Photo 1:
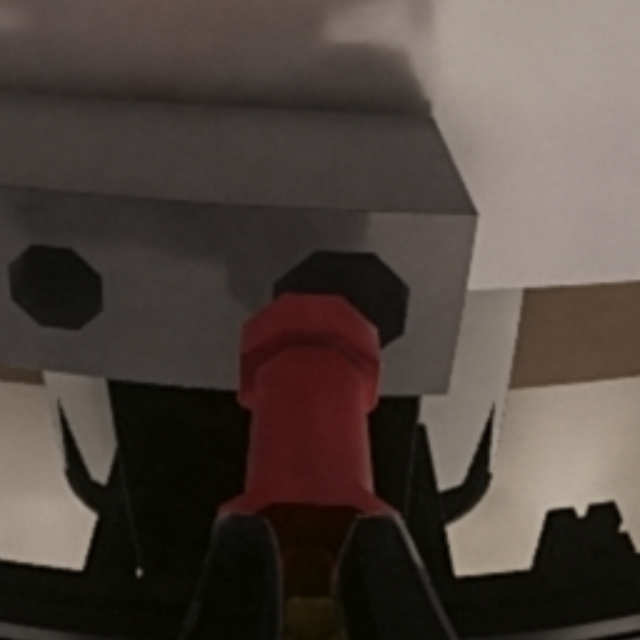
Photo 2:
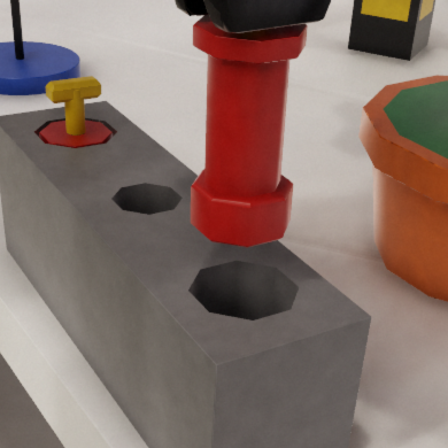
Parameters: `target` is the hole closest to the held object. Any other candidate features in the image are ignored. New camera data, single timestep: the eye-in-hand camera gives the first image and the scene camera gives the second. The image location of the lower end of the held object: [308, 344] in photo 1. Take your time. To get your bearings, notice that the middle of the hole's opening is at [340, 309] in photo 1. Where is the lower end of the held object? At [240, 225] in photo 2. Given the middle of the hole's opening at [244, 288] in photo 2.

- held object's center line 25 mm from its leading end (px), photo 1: [308, 465]
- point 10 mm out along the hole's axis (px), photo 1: [343, 346]
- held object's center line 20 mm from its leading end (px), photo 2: [245, 131]
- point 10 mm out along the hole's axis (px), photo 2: [247, 246]
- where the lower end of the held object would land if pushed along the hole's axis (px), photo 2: [237, 275]
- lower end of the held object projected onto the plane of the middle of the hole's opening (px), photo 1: [307, 301]
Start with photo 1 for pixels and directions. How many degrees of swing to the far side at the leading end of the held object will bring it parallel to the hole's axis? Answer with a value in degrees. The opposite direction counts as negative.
0
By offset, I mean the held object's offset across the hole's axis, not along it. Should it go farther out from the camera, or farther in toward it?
Farther out from the camera, 1.9 mm.
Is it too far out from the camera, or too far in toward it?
Too far in toward the camera, 1.9 mm.
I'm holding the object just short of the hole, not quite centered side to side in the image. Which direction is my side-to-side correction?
Rightward.
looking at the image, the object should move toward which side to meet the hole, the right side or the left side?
the right side
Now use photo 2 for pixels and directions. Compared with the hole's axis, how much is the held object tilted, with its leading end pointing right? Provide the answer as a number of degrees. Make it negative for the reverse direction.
1
